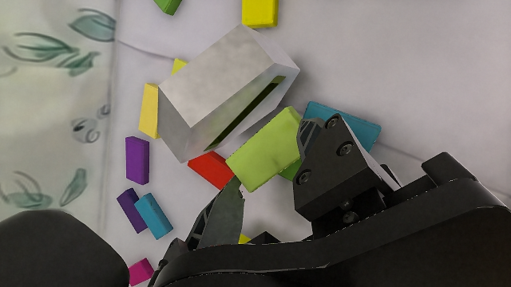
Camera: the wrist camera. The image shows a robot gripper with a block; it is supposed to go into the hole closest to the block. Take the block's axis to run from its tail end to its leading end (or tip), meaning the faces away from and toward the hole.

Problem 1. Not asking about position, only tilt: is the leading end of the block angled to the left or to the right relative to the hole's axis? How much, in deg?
0 degrees
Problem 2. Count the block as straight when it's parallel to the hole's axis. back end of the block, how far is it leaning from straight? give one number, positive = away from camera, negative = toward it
+2°
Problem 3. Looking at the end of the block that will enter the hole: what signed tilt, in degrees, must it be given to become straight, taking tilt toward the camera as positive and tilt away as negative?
-2°
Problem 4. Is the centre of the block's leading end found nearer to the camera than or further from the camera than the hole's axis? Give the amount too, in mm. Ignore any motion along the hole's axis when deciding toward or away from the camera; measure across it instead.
Unclear from this view: somewhere between 0.0 mm and 13.0 mm further. I'd look again from closer, or from another side.
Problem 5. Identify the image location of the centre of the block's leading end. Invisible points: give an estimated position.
(256, 134)
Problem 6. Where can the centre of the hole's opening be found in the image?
(241, 116)
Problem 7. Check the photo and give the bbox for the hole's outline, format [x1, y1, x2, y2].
[208, 82, 279, 146]
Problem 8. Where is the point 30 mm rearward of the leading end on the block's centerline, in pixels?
(283, 168)
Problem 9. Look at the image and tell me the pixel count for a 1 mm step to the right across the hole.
1.5
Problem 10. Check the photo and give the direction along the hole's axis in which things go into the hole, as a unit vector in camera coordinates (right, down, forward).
[-0.62, -0.78, 0.10]
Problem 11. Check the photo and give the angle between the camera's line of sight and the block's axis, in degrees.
84 degrees
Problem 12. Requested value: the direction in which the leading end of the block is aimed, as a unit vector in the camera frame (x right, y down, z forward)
[-0.62, -0.78, 0.08]
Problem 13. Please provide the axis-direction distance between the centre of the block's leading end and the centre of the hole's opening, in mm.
15.3 mm
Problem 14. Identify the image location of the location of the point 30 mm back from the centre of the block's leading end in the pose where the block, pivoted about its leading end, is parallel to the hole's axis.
(283, 168)
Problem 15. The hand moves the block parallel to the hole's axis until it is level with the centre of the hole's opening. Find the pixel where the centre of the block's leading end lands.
(242, 117)
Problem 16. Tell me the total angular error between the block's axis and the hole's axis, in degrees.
2 degrees
